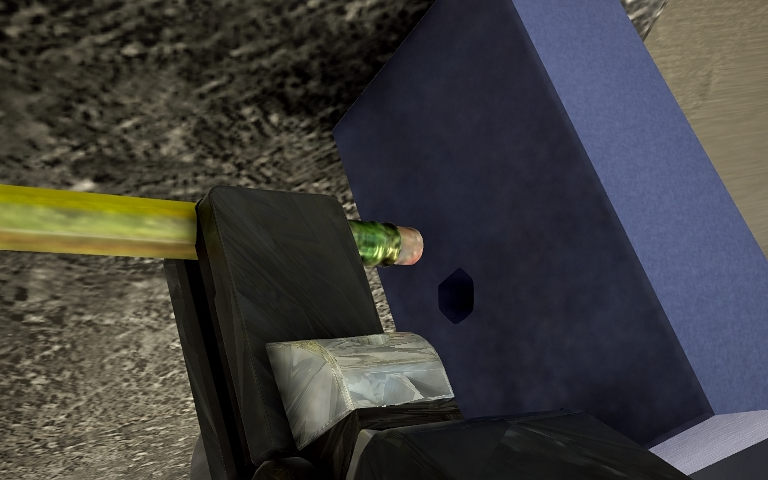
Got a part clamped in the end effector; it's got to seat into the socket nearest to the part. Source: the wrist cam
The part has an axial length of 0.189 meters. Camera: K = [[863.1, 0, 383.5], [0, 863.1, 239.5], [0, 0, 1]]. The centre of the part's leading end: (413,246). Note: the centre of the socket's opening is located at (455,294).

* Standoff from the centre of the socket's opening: 0.0172 m
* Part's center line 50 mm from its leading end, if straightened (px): (117,225)
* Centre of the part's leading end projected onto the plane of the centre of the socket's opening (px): (488,251)

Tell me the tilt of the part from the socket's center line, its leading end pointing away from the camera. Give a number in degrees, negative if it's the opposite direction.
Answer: +0.5

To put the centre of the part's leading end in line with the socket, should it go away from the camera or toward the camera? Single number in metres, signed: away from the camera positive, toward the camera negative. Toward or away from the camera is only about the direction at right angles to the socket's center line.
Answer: +0.0082
